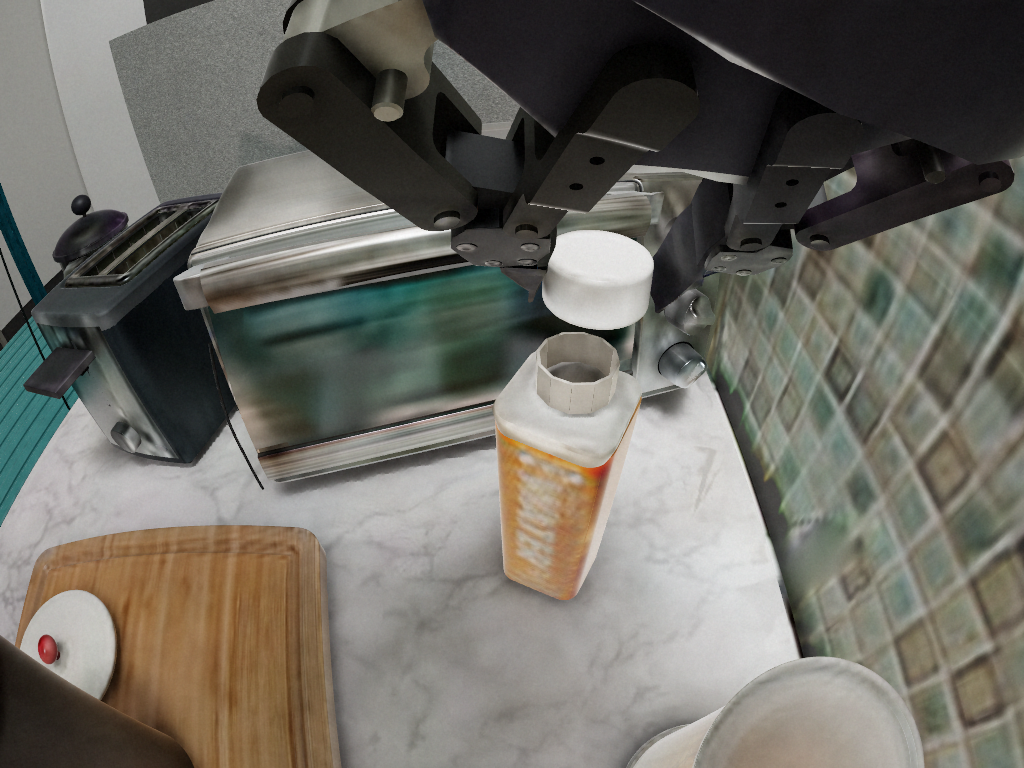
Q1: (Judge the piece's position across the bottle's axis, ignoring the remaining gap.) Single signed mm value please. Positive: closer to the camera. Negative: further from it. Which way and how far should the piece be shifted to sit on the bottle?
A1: -1.9

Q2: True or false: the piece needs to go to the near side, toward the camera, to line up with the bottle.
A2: False

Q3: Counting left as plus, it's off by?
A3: -4.4 mm

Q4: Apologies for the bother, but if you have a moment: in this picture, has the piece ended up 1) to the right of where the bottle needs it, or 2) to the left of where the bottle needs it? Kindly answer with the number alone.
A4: 1
